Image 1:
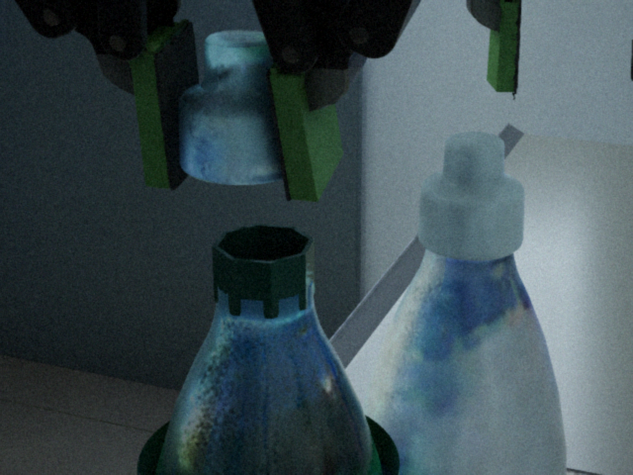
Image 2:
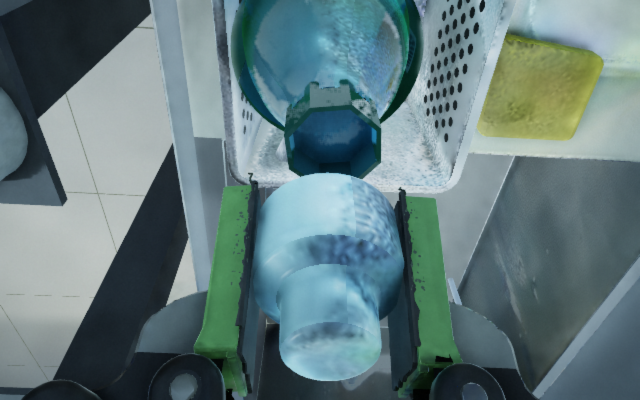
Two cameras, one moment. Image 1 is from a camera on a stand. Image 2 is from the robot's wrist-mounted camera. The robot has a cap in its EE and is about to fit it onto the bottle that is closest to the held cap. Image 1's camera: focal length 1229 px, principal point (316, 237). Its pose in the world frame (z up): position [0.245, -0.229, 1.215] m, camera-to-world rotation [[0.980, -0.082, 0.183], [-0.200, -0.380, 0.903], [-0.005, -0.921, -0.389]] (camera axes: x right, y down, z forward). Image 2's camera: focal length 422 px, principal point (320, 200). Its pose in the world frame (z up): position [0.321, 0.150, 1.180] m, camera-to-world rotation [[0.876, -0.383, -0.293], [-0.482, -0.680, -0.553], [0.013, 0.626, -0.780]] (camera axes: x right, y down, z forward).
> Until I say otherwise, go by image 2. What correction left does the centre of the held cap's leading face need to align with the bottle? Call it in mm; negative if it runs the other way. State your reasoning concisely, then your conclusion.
Leading end at (326, 227), bottle at (333, 149)
Gap along the axis ≈ 25.3 mm
Pushed straight on, it lands at (324, 169)
Its miss has a component of 10.4 px left
Scale that way ≈ 3.42 px/mm
Offset = 10.4 / 3.42 = 3.0 mm
Final answer: -3.0
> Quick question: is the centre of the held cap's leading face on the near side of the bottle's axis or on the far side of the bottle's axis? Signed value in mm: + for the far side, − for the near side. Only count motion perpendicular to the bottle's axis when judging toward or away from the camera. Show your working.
Image 2: leading end at (326, 227), bottle at (333, 149)
Image 1: leading end at (243, 165), bottle at (263, 242)
Let g be the gap along the axis, d the offset away from image 2's camera, and s the offset to the right in image 2
s ≈ -3.0 mm
In image 2 it looks 19.2 mm out along the axis: 0.53 g + 0.85 d + 0.02 s = 19.2
In image 1 it looks 21.1 mm out along the axis: 0.92 g - 0.38 d - 0.11 s = 21.1
Solving: g = 25.4 mm, d = 6.8 mm
Final answer: +6.8
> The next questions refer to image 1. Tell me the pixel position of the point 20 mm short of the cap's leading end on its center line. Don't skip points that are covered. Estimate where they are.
(242, 94)
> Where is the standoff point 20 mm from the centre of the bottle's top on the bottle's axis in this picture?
(262, 176)
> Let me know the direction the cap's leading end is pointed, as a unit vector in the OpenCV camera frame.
[0.00, 0.93, 0.37]
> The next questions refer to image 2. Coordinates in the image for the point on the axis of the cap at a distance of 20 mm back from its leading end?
(328, 289)
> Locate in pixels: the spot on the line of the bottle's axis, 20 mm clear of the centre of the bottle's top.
(336, 192)
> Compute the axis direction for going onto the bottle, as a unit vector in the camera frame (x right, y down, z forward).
[-0.01, -0.63, 0.78]
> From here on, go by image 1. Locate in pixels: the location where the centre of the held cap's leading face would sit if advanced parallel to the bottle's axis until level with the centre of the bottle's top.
(246, 250)
